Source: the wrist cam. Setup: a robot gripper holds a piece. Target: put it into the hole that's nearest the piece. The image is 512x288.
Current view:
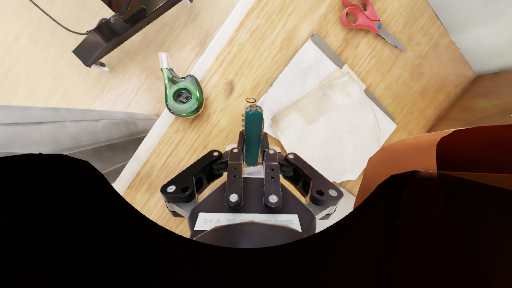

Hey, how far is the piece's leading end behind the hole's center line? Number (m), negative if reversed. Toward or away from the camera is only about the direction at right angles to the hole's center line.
0.0162
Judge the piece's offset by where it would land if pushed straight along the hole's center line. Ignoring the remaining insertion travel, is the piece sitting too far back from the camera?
Yes.
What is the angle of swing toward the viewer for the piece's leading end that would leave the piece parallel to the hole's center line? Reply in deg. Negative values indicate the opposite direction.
0
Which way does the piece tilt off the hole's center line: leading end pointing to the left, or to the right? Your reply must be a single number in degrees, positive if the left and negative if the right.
1
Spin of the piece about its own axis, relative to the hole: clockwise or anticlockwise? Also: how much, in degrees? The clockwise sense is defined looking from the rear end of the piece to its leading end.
Clockwise, 12 degrees
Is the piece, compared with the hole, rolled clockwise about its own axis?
Yes
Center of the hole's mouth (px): (254, 172)
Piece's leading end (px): (251, 163)
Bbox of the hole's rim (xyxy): [243, 165, 264, 180]
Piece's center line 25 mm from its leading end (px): (251, 151)
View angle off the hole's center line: 35 degrees
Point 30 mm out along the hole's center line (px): (254, 158)
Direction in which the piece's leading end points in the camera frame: [-0.05, 0.72, 0.70]
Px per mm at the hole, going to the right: 0.7
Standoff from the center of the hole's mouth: 0.0010 m
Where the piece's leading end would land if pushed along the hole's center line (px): (251, 163)
